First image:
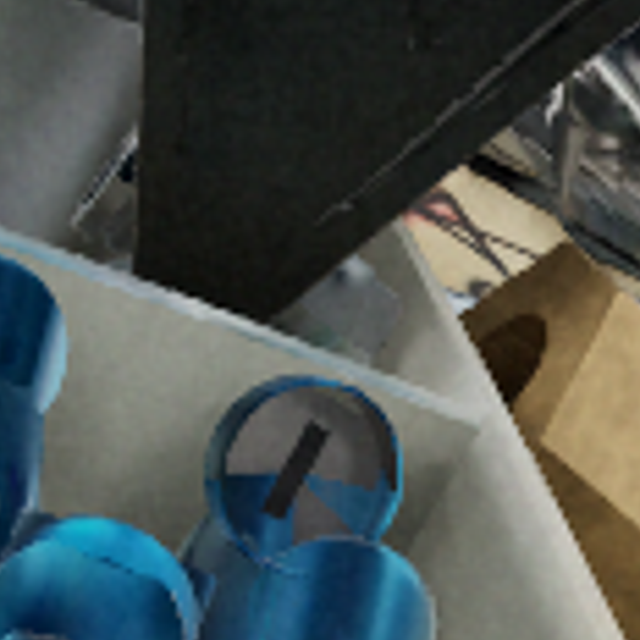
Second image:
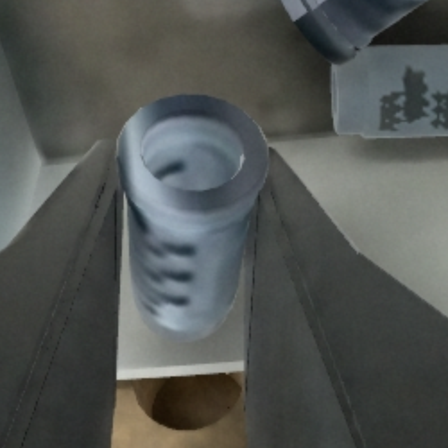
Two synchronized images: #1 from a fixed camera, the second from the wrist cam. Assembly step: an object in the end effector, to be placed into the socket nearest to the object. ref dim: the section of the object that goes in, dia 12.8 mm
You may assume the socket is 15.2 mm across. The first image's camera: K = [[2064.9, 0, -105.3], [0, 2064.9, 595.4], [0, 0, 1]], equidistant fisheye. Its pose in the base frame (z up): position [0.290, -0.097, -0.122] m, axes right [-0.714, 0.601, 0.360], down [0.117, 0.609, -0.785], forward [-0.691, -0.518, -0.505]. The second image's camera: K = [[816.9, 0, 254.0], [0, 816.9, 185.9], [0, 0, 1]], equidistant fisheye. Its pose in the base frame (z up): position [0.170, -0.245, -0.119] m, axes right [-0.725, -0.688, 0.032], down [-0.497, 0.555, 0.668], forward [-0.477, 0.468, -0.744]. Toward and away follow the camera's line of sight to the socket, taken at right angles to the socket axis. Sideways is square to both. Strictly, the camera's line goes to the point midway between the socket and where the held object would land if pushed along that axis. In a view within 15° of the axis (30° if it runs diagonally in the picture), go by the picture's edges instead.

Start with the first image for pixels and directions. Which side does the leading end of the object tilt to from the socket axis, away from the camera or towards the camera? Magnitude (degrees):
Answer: Towards, 9 degrees
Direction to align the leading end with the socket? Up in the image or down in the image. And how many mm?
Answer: Up, 5.6 mm
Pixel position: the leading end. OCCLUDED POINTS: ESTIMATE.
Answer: (366,346)
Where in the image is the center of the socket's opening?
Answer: (491,375)
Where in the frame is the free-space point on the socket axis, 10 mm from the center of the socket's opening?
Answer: (418,314)
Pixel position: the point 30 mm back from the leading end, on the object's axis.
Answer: (113,163)
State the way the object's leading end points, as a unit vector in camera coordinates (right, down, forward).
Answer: [0.82, 0.55, 0.11]
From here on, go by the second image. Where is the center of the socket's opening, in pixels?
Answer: (187,375)
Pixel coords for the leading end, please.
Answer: (183,302)
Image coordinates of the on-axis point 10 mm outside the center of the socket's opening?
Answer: (179,349)
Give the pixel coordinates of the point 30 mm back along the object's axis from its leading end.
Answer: (192,148)
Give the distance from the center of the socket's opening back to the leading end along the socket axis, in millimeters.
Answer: 11.3 mm
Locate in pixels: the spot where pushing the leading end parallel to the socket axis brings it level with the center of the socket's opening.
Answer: (191,335)
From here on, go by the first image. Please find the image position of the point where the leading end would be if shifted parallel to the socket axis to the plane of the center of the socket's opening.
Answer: (449,414)
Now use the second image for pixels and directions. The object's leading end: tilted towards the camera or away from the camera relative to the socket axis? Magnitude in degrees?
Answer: Towards, 2 degrees
